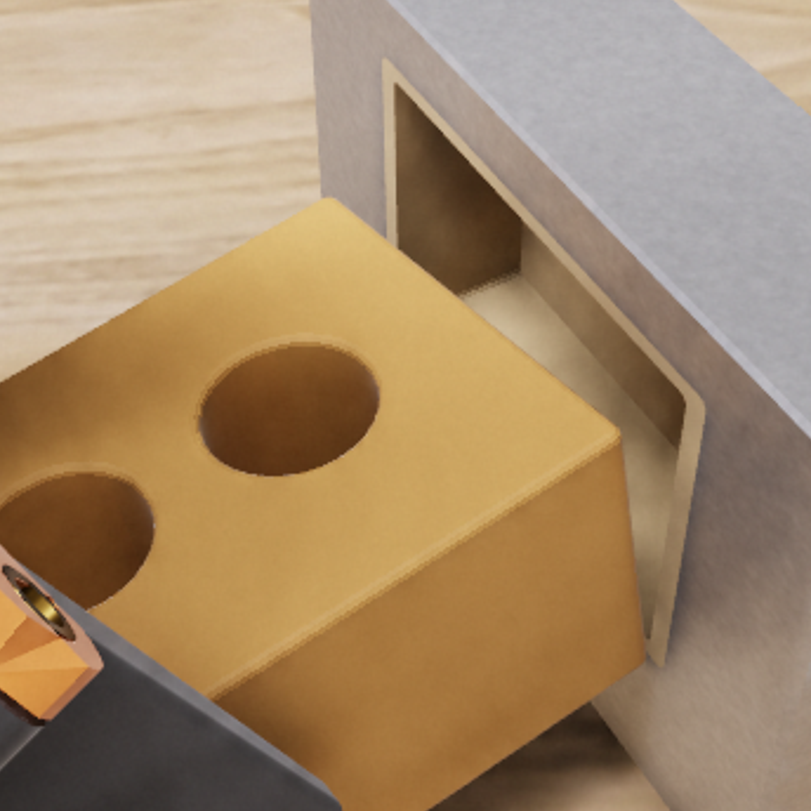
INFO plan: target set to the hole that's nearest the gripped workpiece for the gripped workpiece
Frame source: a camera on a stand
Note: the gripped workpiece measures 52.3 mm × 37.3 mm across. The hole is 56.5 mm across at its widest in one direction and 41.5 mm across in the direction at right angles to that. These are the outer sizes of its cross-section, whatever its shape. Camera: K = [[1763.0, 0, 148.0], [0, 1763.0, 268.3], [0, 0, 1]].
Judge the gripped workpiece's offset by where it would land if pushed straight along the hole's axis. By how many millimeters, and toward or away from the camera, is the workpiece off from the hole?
1.7 mm away from the camera.
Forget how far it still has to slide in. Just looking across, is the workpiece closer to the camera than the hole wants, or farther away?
farther away
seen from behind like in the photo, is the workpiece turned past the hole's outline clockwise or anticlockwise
anticlockwise
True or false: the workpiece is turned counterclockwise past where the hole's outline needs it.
True
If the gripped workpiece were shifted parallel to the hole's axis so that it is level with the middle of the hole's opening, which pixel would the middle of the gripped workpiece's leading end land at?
x=531, y=397
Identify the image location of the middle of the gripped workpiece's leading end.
x=485, y=416
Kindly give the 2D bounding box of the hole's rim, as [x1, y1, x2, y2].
[393, 79, 687, 643]
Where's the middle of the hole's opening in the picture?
x=518, y=354
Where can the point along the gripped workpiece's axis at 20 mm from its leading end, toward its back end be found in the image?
x=341, y=506
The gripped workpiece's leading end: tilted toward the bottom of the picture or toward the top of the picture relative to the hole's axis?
up
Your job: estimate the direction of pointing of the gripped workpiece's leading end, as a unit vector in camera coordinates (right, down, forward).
[0.85, -0.48, 0.23]
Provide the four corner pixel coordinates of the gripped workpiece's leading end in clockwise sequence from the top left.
x=330, y=190, x=627, y=429, x=653, y=661, x=381, y=407
